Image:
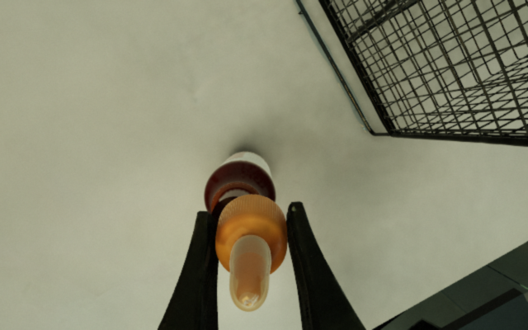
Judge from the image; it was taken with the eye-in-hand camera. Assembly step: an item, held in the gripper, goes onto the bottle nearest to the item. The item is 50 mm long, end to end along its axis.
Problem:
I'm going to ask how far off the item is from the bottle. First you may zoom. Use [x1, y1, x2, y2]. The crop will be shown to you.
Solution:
[180, 150, 360, 330]
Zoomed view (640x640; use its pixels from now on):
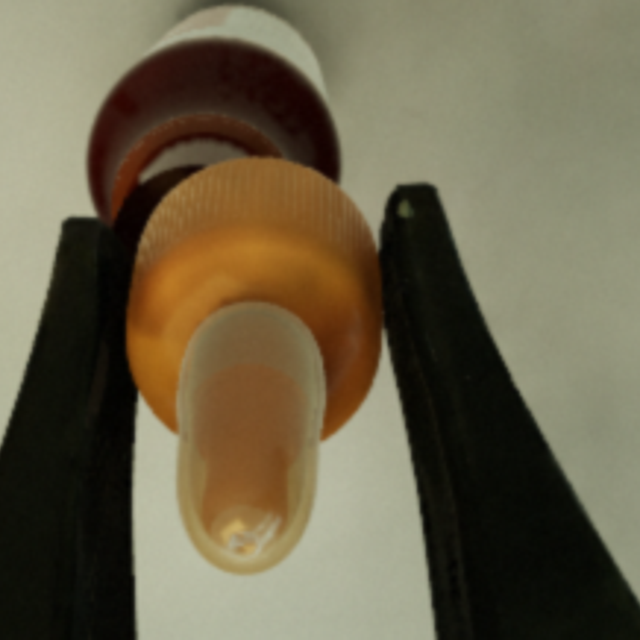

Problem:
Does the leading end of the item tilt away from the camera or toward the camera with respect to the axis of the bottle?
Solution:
Toward

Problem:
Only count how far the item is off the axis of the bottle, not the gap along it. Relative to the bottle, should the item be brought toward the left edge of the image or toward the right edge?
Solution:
It should be brought toward the left edge.

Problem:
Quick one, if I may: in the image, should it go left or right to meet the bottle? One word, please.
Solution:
left
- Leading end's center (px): [258, 269]
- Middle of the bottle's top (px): [195, 248]
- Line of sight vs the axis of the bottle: 19 deg
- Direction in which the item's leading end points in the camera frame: [-0.02, -0.23, 0.97]
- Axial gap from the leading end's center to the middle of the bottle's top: 0.0069 m
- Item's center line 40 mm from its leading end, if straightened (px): [248, 420]
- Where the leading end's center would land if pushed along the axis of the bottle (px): [259, 252]
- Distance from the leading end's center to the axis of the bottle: 0.0091 m
